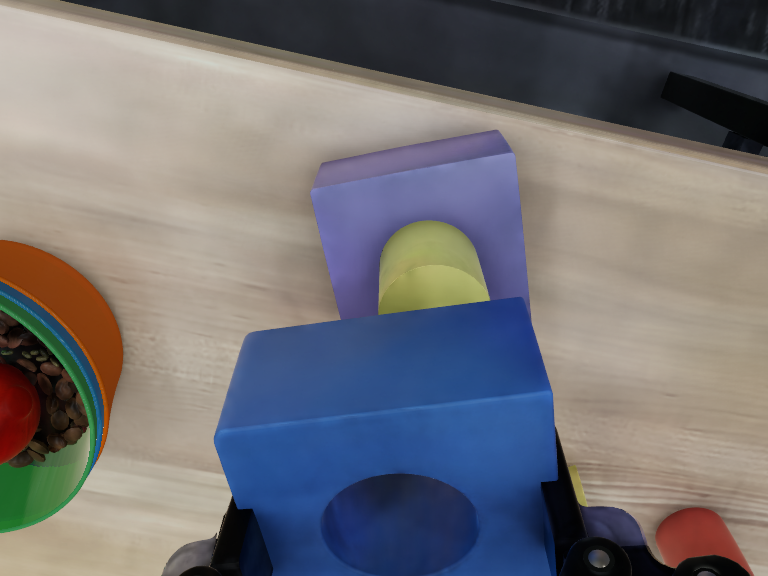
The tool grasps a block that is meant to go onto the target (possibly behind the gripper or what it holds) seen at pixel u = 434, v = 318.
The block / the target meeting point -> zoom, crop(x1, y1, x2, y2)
crop(210, 116, 670, 576)
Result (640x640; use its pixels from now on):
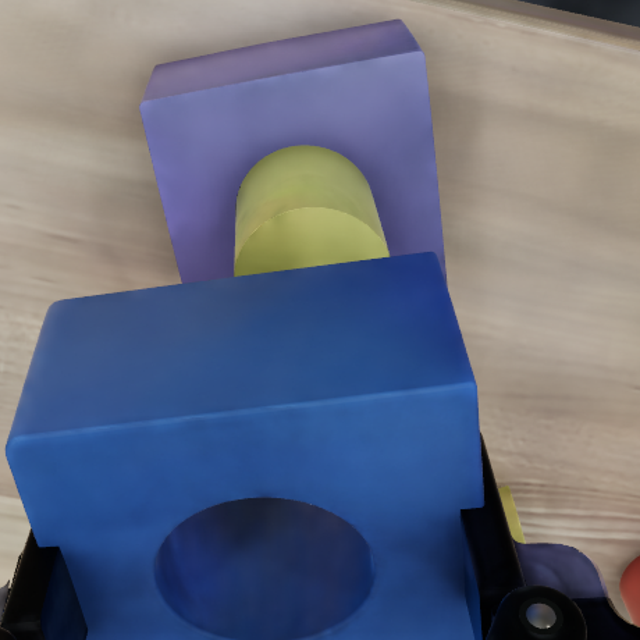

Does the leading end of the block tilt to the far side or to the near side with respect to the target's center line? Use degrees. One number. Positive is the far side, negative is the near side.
-6

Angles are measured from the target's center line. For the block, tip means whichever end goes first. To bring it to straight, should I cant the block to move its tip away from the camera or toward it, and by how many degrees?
Tip away from the camera, 6°

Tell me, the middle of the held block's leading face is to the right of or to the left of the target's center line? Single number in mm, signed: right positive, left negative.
-13

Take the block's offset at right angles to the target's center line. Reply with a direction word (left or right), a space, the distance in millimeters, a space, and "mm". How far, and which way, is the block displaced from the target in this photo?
left 13 mm

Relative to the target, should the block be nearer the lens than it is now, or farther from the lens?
Nearer

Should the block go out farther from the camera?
No

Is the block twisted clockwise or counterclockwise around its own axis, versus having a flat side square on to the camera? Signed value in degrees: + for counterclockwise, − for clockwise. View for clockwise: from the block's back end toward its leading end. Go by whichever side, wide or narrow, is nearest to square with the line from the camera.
9
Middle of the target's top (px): [312, 281]
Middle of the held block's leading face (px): [264, 425]
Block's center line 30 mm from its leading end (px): [265, 539]
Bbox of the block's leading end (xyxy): [39, 248, 456, 564]
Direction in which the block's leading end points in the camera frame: [0.02, -0.52, 0.86]
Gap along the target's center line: 37 mm
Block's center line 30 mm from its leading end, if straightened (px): [265, 527]
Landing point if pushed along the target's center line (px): [263, 332]
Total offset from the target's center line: 18 mm
